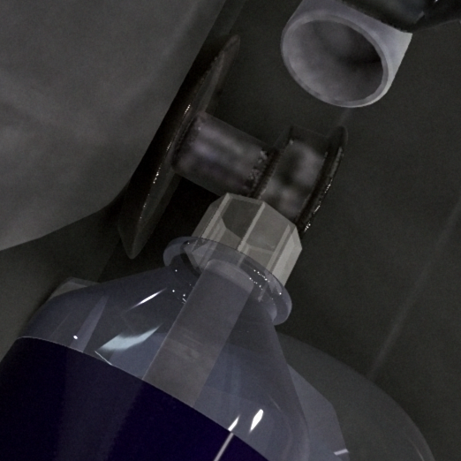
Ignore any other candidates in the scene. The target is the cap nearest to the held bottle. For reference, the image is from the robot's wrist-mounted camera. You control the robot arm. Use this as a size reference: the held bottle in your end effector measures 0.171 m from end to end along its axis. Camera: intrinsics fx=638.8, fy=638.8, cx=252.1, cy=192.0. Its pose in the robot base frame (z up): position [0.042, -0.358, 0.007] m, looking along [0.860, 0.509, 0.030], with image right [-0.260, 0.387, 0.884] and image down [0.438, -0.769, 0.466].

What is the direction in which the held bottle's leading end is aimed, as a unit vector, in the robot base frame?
[0.01, 1.00, 0.04]
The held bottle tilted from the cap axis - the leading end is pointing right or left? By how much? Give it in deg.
0°
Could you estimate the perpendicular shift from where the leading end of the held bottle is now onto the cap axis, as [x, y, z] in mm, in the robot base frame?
[-10.5, 0.1, -2.6]
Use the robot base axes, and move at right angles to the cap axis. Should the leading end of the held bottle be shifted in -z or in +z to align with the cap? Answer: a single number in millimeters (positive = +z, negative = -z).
-2.6
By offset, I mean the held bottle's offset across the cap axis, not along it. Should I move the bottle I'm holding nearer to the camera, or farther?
I should move it nearer.
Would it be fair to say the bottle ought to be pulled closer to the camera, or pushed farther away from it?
pulled
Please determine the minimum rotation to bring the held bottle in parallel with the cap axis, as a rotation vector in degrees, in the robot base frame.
[0, 0, 0]
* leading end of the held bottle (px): [255, 226]
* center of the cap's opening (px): [333, 62]
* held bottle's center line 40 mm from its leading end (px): [144, 432]
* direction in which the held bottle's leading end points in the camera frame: [0.42, -0.75, 0.51]
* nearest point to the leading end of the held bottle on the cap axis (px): [259, 194]
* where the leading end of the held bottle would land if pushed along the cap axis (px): [326, 99]
